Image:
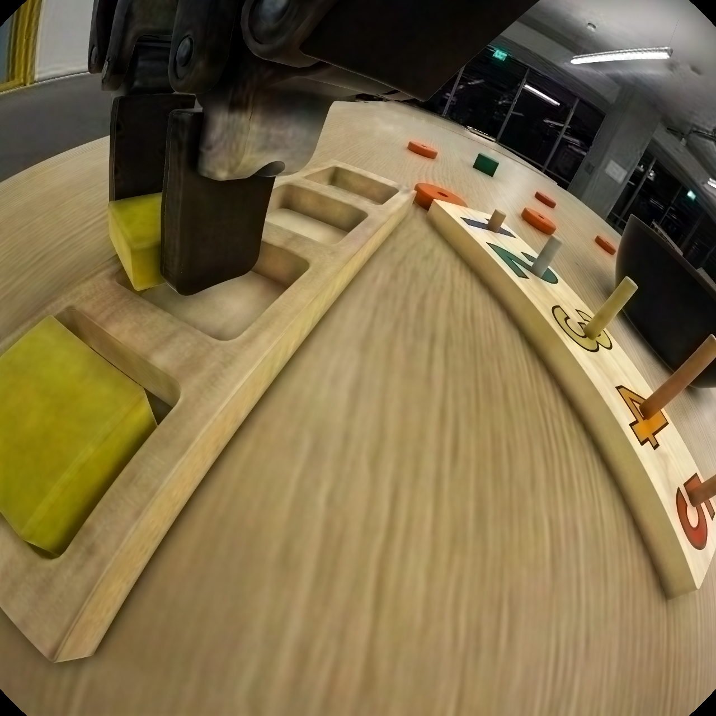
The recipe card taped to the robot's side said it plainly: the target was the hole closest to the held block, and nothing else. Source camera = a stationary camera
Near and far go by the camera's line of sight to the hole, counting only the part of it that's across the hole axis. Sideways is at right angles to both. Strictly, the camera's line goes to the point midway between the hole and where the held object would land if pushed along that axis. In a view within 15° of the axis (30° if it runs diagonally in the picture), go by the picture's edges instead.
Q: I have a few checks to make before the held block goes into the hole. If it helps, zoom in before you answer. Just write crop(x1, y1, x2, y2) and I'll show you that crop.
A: crop(20, 130, 430, 540)
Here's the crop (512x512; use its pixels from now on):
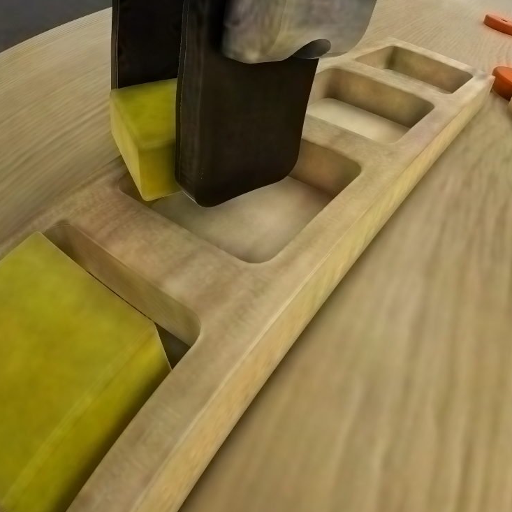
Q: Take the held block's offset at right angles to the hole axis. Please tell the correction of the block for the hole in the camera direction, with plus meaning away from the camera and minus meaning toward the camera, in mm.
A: -7.1 mm
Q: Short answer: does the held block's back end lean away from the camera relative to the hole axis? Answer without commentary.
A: Yes
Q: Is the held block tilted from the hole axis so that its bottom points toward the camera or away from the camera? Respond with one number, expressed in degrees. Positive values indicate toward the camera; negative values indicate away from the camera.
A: 3.5
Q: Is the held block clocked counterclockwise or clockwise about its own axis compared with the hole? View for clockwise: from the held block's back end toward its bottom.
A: Clockwise
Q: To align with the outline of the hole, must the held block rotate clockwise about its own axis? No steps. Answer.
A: No
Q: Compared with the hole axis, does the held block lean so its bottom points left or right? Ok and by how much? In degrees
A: 2.4° left
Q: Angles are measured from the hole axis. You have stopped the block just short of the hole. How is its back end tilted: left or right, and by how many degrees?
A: Right, 2.4°
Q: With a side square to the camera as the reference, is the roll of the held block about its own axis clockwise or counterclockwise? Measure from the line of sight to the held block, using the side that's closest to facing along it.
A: Counterclockwise
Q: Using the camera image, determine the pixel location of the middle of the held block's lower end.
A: (195, 147)
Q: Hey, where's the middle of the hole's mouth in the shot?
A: (241, 170)
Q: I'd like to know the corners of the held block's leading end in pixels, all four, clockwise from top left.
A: (111, 134), (233, 110), (296, 165), (144, 205)
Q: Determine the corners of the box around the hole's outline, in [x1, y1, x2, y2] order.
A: [108, 111, 369, 270]
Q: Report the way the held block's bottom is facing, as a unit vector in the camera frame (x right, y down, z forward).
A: [-0.29, 0.71, 0.65]
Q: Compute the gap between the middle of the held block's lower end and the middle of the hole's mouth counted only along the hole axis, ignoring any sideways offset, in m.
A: 0.0019
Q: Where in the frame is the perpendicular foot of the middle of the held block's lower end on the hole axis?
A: (241, 162)
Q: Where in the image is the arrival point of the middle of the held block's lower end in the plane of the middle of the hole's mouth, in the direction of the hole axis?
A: (196, 155)
